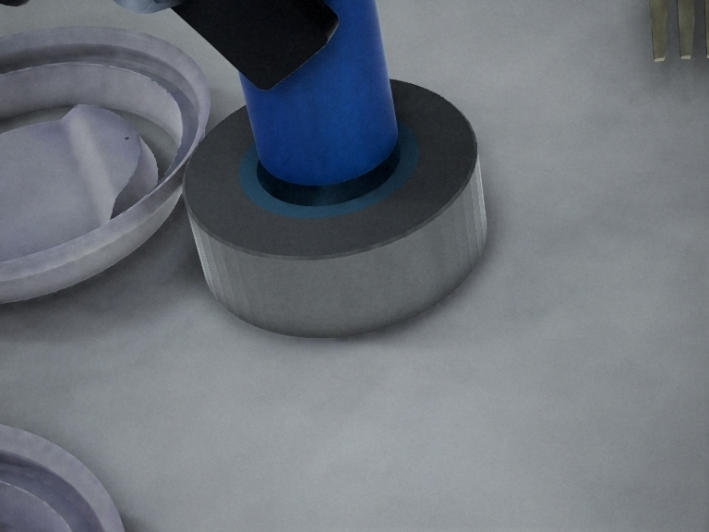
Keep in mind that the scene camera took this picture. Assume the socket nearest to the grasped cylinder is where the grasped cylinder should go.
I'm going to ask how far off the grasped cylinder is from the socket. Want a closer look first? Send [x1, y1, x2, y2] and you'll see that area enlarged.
[220, 10, 480, 270]
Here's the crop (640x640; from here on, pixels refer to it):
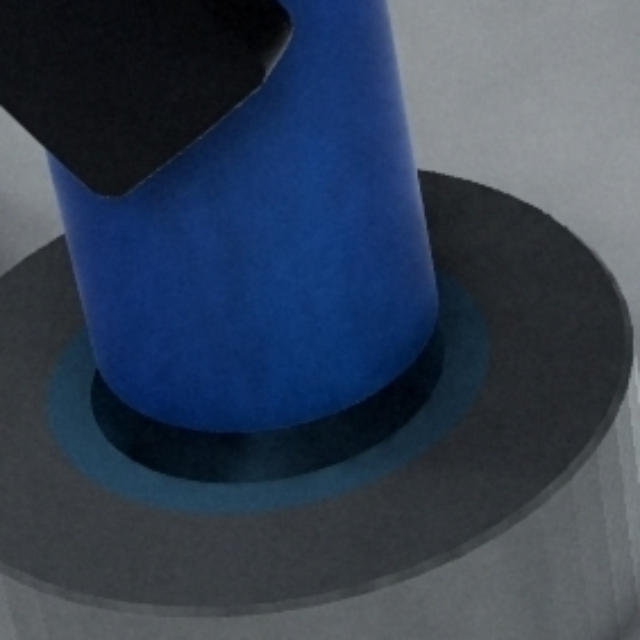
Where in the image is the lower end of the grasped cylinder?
(266, 328)
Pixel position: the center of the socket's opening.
(267, 370)
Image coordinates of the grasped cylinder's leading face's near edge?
(286, 430)
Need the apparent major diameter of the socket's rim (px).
358
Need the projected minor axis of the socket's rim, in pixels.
211
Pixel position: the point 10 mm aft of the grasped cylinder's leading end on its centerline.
(248, 231)
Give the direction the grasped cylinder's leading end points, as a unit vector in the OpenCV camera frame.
[0.15, 0.76, 0.64]
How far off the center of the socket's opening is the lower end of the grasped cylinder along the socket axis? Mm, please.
2.2 mm
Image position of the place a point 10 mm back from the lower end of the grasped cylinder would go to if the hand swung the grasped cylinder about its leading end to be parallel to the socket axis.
(248, 232)
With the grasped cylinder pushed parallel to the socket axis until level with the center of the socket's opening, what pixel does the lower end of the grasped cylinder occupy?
(270, 348)
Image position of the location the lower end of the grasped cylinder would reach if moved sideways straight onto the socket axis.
(263, 349)
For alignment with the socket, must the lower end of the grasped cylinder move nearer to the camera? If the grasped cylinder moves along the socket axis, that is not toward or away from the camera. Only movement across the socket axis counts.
yes
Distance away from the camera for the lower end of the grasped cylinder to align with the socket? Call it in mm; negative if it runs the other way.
-3.0
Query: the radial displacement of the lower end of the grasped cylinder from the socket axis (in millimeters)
3.0
